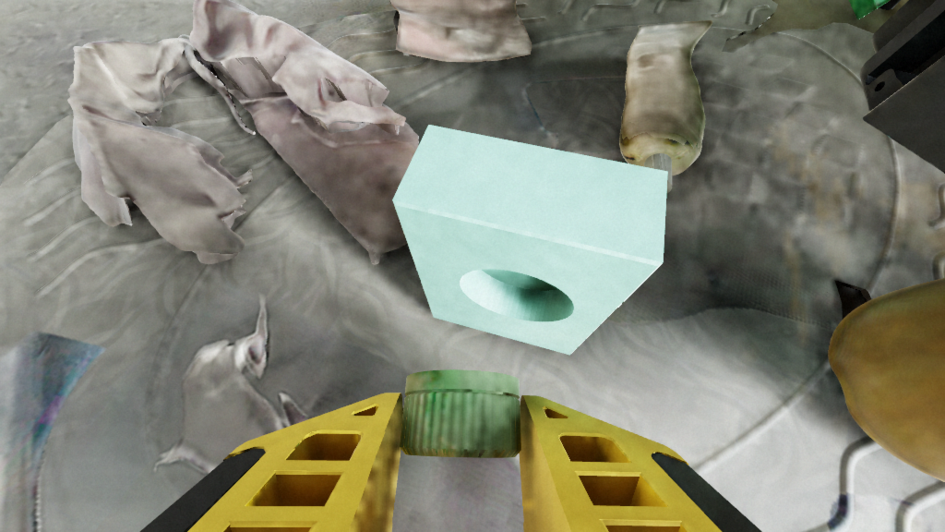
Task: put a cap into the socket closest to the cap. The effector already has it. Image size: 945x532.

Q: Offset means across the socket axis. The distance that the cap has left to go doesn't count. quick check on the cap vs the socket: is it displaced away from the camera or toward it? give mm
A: away from the camera, 8 mm
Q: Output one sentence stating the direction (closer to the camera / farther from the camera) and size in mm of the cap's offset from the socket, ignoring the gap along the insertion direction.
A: The cap is 8 mm farther from the camera.
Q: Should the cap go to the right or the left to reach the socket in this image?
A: The right
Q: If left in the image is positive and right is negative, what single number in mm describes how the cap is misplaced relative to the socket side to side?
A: +7 mm
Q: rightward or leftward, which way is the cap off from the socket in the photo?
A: leftward
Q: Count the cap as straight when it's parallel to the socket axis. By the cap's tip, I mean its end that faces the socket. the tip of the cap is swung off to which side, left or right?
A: left
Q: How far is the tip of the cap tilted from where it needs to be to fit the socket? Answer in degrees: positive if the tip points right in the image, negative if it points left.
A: -14.8°
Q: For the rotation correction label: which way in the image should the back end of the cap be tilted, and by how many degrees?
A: Left, 14.8°
